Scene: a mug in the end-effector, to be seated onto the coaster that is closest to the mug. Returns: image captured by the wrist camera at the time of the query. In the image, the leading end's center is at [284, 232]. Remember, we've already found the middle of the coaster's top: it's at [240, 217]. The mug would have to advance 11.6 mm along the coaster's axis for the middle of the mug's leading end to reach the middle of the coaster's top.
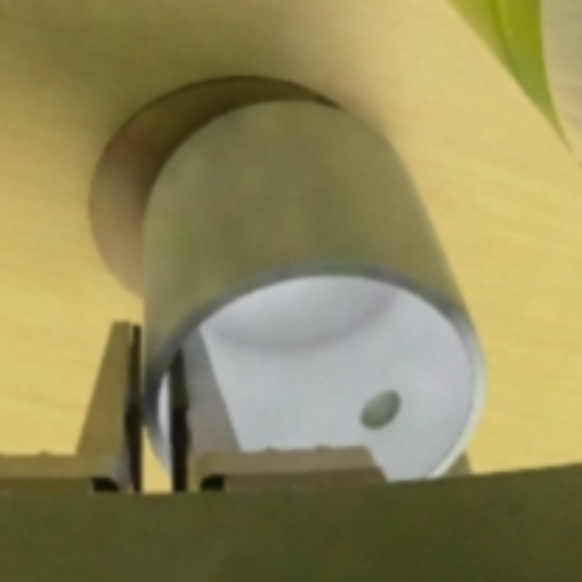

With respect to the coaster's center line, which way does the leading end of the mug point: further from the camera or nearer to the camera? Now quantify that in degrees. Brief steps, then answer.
Leading end at [284, 232]
50 mm back along its center line: [301, 318]
If it were straight, that would be at [303, 343]
The difference has a component of 23.1 px nearer to the camera
At about 2.66 px/mm, that's 23.1 / 2.66 = 8.7 mm
Its back end leans asin(8.7 / 50) = 10° that way, so its leading end points further from the camera
Answer: further, 10 degrees
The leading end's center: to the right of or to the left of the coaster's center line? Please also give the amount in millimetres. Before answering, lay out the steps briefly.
Leading end at [284, 232], coaster at [240, 217]
Gap along the axis ≈ 11.6 mm
Pushed straight on, it lands at [280, 211]
Its miss has a component of 41.1 px to the right
Scale that way ≈ 3.01 px/mm
Offset = 41.1 / 3.01 = 13.7 mm
Answer: right, 13.7 mm
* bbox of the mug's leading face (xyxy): [146, 100, 419, 344]
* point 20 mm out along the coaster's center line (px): [244, 254]
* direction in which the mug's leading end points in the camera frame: [0.03, -0.52, 0.85]
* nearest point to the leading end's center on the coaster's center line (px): [242, 238]
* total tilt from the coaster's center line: 10 degrees
